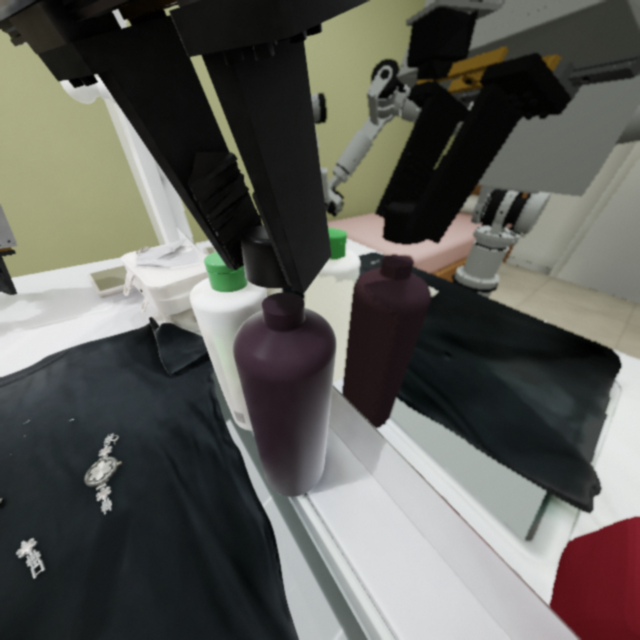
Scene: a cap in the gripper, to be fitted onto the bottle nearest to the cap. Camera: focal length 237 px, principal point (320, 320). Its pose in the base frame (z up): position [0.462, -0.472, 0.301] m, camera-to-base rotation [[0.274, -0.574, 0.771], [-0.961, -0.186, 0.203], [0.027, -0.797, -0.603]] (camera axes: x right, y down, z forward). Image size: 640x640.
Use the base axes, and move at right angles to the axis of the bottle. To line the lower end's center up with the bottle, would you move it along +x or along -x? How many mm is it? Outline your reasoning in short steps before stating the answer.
Move right ≈ 2.2 mm, along [0.44, -0.90, 0.00]
Move farther from the camera ≈ 0.2 mm, along [0.90, 0.44, 0.00]
x: 2.2 × 0.44 + 0.2 × 0.9 = 1.1 mm
Answer: +x, 1.1 mm

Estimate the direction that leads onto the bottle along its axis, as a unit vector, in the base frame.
[0.00, 0.00, -1.00]

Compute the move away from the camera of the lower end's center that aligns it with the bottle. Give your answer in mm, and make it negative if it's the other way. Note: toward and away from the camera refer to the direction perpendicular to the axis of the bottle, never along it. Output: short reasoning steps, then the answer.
Lower end at (277, 275), bottle at (283, 303)
Gap along the axis ≈ 18.9 mm
Pushed straight on, it lands at (279, 303)
Its miss has a component of 0.2 px closer to the camera
Scale that way ≈ 0.89 px/mm
Offset = 0.2 / 0.89 = 0.2 mm
Answer: 0.2

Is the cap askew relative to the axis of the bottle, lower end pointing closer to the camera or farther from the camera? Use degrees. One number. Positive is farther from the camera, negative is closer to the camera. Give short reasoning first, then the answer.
If it were straight, the cap would be seen about 64° from end-on
It's seen about 67° from end-on
Its back end leans 67 - 64 = 3° farther from the camera, so its lower end points closer to the camera
Answer: -3

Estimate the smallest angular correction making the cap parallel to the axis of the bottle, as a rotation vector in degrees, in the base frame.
[-1, -4, 0]

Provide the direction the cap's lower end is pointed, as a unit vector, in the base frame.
[-0.06, 0.01, -1.00]
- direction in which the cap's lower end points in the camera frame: [-0.05, 0.83, 0.56]
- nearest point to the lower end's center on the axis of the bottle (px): (281, 274)
